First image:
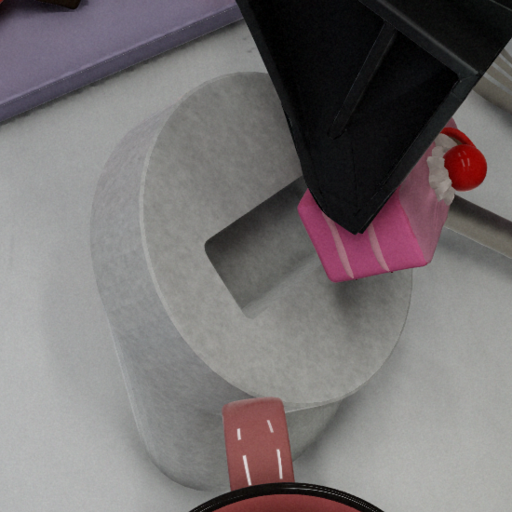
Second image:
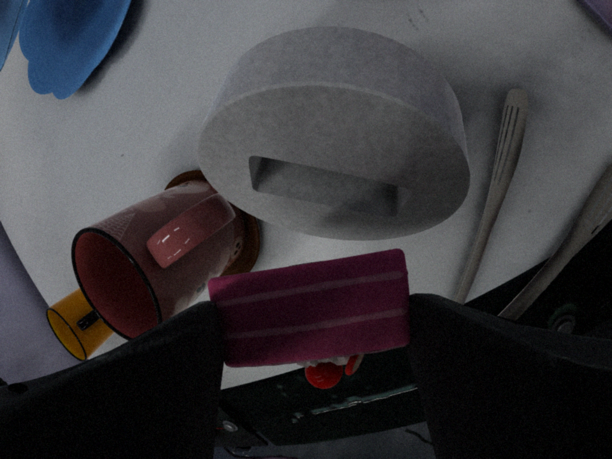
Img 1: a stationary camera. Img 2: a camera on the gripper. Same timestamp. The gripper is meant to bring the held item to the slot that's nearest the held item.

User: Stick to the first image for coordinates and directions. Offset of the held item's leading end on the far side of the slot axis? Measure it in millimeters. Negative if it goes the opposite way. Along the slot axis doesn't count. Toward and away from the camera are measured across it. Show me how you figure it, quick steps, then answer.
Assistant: The first image: leading end at (340,191), slot at (290,235)
The second image: leading end at (308,263), slot at (328,189)
Let g be the gap along the axis, d the offset away from the first image's camera, and s the offset downward in the first image
s ≈ -7.3 mm
In the first image it looks 20.1 mm out along the axis: 0.66 g + 0.75 d + 0.01 s = 20.1
In the second image it looks -3.1 mm across the axis (right is positive): 0.96 d - 0.27 s = -3.1
Solving: g = 36.6 mm, d = -5.3 mm
Answer: -5.3
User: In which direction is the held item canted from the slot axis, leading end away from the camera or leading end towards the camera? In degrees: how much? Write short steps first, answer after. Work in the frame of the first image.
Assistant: If it were straight, the held item would be seen about 45° from end-on
It's seen about 66° from end-on
Its back end leans 66 - 45 = 21° away from the camera, so its leading end points towards the camera
Answer: Towards, 21 degrees
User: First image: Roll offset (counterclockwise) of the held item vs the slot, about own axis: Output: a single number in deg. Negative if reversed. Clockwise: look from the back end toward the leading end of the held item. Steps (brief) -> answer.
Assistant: Across its leading end, its midline runs from (323,154) to (356,226)
Matched to the slot, that would run from (325,151) to (354,230)
So it's rolled about 10° counterclockwise
Answer: 10
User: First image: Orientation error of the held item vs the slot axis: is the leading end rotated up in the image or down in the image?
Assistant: Up
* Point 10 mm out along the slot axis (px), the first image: (308,228)
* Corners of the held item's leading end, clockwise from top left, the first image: (348,103), (379,172), (328,286), (291,211)
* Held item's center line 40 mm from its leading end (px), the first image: (457,162)
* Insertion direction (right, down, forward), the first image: [-0.64, 0.20, 0.74]
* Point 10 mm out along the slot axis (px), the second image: (325,210)
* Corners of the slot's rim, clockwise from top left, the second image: (247,154), (417,188), (393,218), (252,191)
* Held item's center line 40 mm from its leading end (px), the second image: (323,369)
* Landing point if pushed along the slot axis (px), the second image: (323,178)
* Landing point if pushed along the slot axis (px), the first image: (271,220)
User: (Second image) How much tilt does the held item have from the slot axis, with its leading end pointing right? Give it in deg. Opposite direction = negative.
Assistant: -18
